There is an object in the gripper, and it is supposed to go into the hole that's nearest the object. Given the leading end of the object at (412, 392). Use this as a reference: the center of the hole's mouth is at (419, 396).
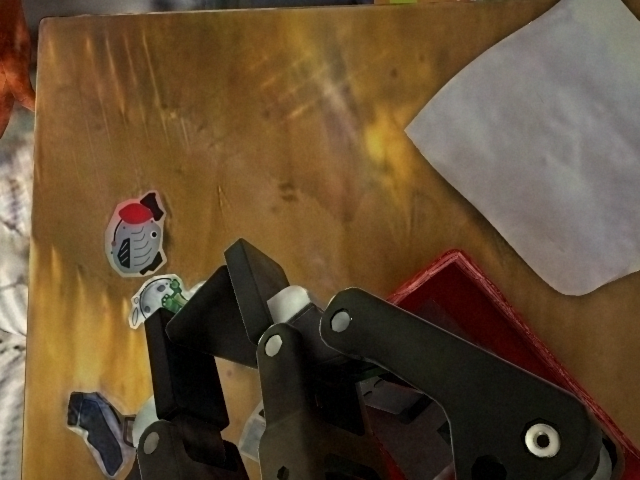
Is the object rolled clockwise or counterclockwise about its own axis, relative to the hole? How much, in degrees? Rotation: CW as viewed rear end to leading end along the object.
0.8° counterclockwise
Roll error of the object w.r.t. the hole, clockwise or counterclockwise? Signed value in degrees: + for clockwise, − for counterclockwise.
-0.8
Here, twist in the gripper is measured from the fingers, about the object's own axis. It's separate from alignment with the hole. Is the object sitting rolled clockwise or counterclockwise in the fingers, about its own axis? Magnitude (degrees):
8.9° counterclockwise
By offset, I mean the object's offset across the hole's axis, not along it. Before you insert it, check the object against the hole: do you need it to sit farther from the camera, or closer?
Closer
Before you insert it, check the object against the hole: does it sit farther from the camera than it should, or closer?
Farther
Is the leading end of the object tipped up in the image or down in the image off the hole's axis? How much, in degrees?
0.4° down
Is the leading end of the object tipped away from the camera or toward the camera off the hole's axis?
toward
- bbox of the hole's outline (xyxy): [392, 368, 447, 424]
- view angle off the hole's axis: 20.3°
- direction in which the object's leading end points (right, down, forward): [0.51, 0.38, 0.77]
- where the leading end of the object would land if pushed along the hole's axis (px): (414, 393)
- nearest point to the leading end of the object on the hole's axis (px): (416, 395)
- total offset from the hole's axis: 2.8 mm
